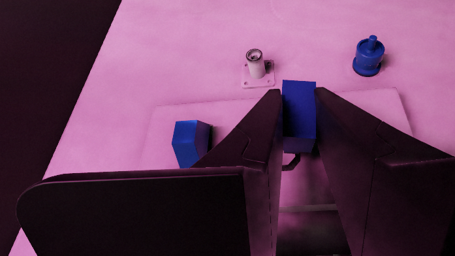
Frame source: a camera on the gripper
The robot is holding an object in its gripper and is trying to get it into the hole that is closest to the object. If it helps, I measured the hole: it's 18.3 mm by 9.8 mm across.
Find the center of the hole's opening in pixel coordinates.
x=282, y=144
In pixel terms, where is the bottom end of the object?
x=294, y=134
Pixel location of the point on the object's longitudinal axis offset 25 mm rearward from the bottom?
x=298, y=109
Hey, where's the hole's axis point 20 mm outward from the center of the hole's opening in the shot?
x=279, y=121
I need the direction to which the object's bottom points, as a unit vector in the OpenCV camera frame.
[0.02, 0.51, 0.86]
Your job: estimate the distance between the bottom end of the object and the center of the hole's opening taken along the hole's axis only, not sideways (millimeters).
3.8 mm
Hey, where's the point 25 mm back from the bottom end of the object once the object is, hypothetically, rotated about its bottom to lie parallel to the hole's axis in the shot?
x=291, y=102
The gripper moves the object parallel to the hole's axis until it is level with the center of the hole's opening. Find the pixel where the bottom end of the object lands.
x=294, y=138
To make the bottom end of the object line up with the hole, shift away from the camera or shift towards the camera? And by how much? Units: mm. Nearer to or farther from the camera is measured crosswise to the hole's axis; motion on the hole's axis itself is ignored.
Towards, 2.1 mm
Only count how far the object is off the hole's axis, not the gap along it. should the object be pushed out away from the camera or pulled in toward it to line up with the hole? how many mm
pulled in toward the camera, 2.1 mm
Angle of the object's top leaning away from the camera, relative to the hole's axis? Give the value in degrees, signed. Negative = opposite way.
-7.3
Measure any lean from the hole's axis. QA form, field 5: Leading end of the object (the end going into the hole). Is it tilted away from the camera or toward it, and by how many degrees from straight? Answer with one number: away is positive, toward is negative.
7.3°
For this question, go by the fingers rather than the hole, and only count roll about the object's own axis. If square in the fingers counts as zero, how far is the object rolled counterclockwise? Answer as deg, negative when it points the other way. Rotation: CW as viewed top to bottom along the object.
-6.9
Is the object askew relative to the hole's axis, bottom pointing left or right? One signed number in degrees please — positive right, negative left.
-4.2
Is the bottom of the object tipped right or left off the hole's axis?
Left
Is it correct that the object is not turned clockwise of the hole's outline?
No
